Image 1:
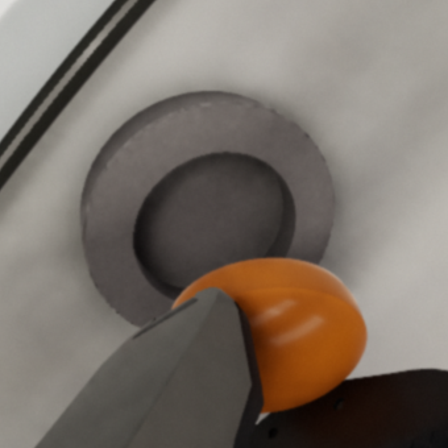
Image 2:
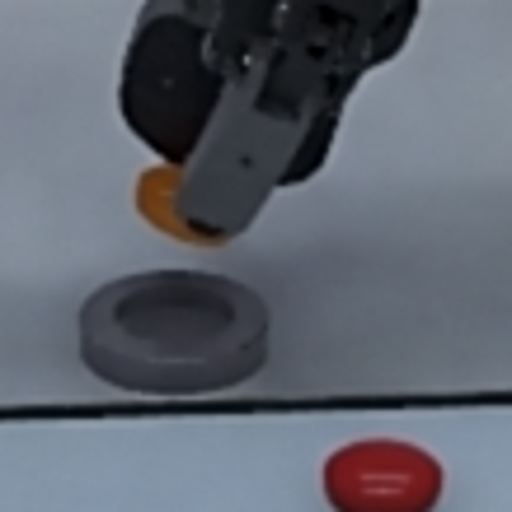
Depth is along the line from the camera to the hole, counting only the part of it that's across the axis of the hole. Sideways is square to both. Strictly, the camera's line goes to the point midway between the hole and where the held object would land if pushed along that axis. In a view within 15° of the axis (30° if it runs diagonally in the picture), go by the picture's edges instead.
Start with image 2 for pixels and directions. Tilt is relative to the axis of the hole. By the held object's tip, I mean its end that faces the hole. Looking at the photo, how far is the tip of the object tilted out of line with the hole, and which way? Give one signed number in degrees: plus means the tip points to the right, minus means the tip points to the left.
-20°
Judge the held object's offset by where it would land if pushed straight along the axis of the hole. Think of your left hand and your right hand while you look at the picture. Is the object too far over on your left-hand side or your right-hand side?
It's too far over on the right-hand side.
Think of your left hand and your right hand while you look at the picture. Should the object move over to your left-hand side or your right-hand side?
It should move over to the left-hand side.
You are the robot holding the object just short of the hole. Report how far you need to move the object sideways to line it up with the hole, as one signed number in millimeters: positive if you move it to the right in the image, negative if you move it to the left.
-2.3 mm
